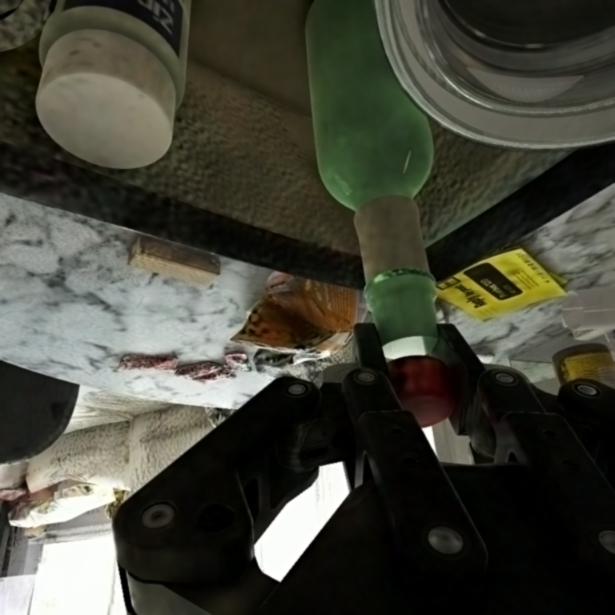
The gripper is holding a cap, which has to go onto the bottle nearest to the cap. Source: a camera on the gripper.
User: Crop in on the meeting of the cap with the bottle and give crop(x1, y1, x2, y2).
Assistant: crop(330, 300, 470, 440)
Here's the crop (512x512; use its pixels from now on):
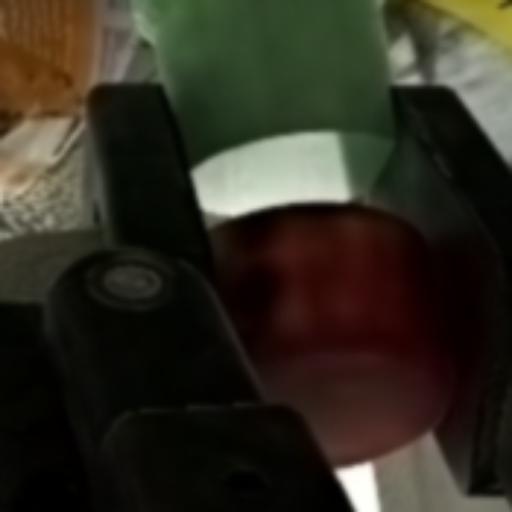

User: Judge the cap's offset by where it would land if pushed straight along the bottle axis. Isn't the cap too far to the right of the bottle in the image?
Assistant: No

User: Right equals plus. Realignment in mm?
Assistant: 1.4 mm

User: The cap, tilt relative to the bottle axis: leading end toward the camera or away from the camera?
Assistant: Away

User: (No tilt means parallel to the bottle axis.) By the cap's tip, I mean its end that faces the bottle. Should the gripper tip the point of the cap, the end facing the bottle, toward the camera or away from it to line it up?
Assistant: Toward the camera

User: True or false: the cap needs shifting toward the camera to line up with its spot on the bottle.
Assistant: False
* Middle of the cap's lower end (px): (292, 277)
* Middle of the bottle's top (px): (291, 176)
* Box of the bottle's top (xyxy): [178, 131, 407, 216]
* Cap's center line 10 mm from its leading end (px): (311, 379)
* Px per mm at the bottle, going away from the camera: 3.7
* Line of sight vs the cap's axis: 58 degrees
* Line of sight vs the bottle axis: 70 degrees
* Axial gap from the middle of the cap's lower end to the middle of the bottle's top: 1.24 cm
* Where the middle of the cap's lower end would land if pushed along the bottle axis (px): (270, 145)
